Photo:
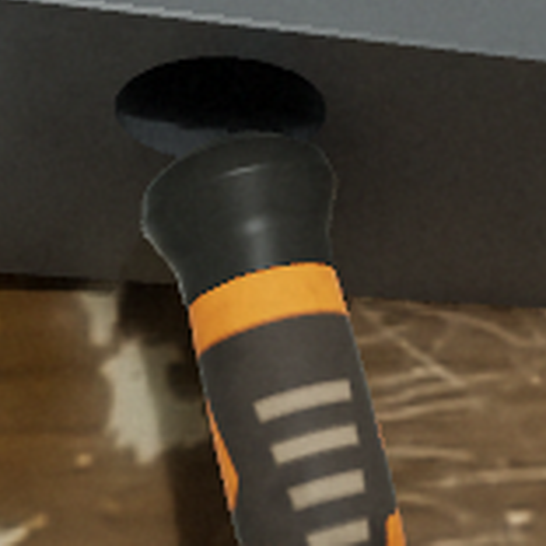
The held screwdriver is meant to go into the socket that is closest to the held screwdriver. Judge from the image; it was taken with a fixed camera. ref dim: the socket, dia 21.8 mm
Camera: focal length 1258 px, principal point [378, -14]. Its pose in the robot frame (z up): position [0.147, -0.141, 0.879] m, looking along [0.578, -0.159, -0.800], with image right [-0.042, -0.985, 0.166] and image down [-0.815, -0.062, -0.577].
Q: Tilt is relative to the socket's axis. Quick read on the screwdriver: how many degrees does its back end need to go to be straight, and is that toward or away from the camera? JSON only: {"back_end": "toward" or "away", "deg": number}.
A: {"back_end": "toward", "deg": 5}
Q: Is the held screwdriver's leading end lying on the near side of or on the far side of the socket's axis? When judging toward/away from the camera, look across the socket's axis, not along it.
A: far side
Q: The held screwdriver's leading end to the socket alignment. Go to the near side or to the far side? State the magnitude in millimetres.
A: near side, 5.0 mm
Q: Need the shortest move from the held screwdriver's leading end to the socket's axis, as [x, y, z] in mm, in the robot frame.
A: [0.0, 0.9, 5.0]
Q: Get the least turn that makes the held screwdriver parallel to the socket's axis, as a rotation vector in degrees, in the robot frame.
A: [0, 4, -15]
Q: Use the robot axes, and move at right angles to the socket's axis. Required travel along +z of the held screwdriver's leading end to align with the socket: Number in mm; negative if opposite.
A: 5.0
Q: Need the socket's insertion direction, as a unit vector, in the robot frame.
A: [1.00, 0.00, 0.00]
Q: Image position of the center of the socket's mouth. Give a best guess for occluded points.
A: [221, 112]
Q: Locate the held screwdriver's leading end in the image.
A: [226, 146]
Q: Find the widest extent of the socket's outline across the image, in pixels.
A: 212 px
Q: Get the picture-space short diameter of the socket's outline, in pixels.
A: 105 px
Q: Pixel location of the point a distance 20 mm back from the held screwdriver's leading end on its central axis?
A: [271, 329]
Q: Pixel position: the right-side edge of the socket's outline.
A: [326, 114]
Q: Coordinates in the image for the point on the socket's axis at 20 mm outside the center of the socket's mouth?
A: [215, 297]
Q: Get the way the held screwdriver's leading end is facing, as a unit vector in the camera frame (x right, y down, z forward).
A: [-0.28, -0.84, 0.46]
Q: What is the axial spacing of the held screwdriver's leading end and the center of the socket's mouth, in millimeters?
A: 1.2 mm
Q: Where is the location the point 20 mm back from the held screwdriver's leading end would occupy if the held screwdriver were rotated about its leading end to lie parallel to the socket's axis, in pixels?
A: [221, 329]
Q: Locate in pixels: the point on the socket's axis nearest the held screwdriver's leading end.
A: [221, 123]
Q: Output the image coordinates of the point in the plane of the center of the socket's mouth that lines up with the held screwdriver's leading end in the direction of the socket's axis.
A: [227, 136]
